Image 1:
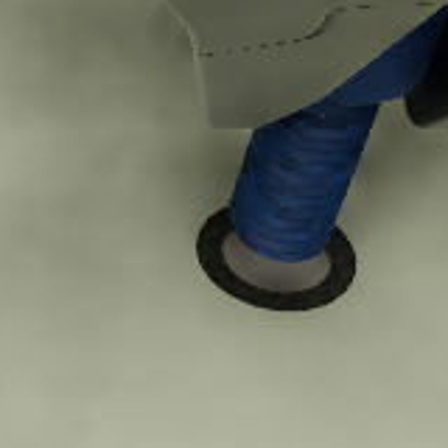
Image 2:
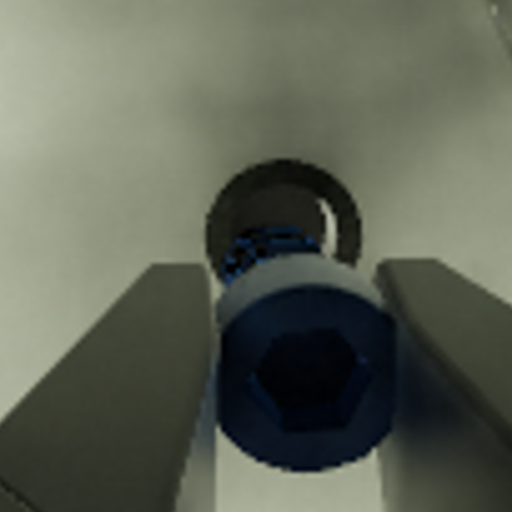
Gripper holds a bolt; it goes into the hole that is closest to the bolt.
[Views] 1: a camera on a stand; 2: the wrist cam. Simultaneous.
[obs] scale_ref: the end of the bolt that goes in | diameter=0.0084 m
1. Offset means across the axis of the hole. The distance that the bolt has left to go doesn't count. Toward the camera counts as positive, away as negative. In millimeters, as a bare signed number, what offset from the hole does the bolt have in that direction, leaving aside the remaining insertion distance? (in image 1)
2.4
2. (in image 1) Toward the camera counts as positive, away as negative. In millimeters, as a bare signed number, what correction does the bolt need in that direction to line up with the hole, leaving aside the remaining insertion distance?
-2.4
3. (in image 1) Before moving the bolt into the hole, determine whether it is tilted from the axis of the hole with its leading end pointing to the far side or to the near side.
Far side
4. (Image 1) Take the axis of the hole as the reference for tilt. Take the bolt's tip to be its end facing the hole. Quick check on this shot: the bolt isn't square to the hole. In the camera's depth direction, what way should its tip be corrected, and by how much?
Toward the camera, 6°
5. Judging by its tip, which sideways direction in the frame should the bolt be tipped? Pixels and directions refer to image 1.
Right
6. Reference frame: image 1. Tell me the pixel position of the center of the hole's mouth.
(277, 253)
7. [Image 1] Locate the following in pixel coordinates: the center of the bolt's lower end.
(279, 222)
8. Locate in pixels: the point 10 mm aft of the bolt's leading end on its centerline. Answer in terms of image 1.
(306, 139)
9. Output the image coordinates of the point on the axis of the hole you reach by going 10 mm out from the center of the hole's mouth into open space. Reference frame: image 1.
(298, 163)
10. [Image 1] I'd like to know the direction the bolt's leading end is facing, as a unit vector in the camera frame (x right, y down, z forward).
[-0.33, 0.63, 0.70]
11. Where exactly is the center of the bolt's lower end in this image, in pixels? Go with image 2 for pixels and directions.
(272, 270)
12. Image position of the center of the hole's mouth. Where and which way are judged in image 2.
(283, 237)
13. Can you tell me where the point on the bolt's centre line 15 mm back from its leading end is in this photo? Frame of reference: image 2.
(288, 320)
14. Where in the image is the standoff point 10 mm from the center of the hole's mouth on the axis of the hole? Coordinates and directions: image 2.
(291, 250)
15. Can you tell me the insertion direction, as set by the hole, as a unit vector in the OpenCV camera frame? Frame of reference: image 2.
[0.05, 0.07, 1.00]
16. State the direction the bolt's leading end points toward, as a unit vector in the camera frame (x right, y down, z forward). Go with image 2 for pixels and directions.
[0.03, -0.05, 1.00]
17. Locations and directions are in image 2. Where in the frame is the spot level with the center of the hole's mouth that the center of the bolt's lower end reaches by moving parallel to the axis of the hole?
(268, 262)
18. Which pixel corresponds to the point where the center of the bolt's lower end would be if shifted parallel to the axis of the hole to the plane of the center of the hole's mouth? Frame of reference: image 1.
(267, 272)
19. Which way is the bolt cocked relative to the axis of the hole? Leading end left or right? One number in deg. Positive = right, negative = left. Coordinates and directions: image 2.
-1
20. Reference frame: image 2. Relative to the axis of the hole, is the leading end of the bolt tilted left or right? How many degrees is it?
1 deg left
